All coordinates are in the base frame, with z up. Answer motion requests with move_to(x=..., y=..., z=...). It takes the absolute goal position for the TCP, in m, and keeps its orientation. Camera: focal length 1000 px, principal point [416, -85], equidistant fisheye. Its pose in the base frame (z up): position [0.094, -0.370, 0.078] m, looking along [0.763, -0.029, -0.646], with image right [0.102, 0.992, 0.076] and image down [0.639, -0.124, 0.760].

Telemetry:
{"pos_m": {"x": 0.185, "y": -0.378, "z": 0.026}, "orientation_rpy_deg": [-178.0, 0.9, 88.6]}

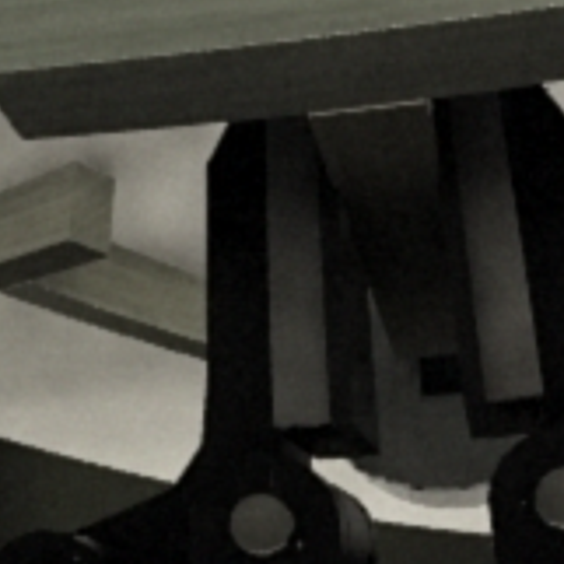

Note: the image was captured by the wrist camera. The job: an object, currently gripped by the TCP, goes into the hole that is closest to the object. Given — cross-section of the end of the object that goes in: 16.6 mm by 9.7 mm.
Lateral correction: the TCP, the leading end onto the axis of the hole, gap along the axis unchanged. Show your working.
Now at {"x": 0.185, "y": -0.378, "z": 0.026}
Move by {"x": 0.000, "y": 0.000, "z": -0.001}
x: 0.185 + 0.000 = 0.185
y: -0.378 + 0.000 = -0.378
z: 0.026 - 0.001 = 0.025
So: move_to(x=0.185, y=-0.378, z=0.025)
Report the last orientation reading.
[-178.0, 0.9, 88.6]
